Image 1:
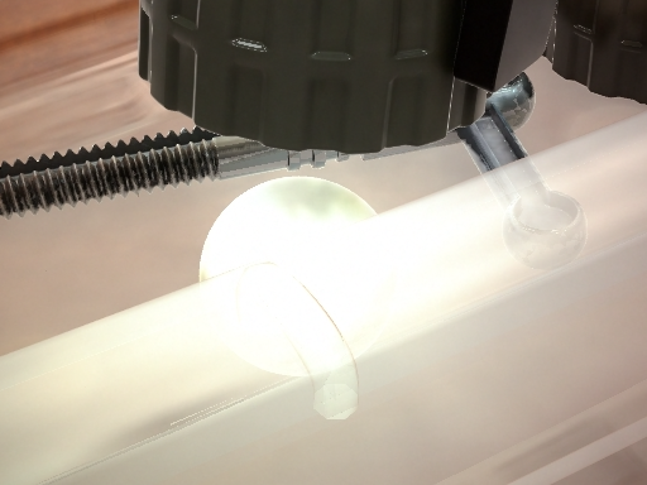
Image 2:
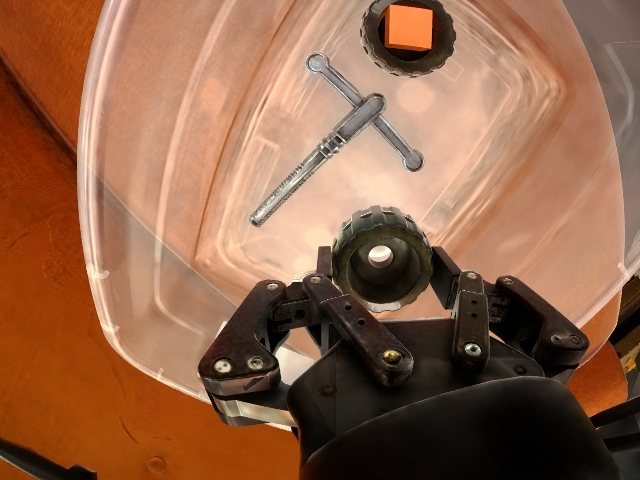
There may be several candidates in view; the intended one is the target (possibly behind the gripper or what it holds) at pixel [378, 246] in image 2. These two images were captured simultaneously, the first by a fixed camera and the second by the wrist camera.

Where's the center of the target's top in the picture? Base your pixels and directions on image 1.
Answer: [299, 199]

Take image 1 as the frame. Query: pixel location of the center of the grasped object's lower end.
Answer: [315, 77]

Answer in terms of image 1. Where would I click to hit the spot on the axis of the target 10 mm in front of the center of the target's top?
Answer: [299, 154]

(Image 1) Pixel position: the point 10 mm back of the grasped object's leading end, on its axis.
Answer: [320, 23]

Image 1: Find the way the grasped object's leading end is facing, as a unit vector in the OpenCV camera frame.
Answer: [-0.08, 0.86, 0.50]

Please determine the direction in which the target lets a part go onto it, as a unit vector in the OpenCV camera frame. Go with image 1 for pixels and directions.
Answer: [-0.01, 0.76, 0.65]

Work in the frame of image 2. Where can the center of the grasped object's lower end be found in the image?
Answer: [379, 250]

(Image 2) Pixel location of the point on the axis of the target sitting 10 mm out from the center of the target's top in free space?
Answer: [380, 254]

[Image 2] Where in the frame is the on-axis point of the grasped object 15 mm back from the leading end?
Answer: [381, 260]

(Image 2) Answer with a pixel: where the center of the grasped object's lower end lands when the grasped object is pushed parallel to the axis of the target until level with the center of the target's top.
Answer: [376, 234]

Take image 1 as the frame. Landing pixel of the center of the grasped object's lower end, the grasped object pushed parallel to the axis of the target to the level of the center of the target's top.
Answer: [314, 167]

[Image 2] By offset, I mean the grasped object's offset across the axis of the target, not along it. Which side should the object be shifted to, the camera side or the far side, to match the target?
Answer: The far side, 10 mm.

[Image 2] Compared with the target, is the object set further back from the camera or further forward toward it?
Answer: Further forward

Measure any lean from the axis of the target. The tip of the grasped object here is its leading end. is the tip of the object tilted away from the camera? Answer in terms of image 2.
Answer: yes

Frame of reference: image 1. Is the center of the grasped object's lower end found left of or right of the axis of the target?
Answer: Right

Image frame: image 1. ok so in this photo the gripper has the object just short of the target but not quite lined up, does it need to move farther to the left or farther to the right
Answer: farther to the left

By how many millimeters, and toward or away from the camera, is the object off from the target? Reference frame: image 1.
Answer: 9 mm away from the camera.
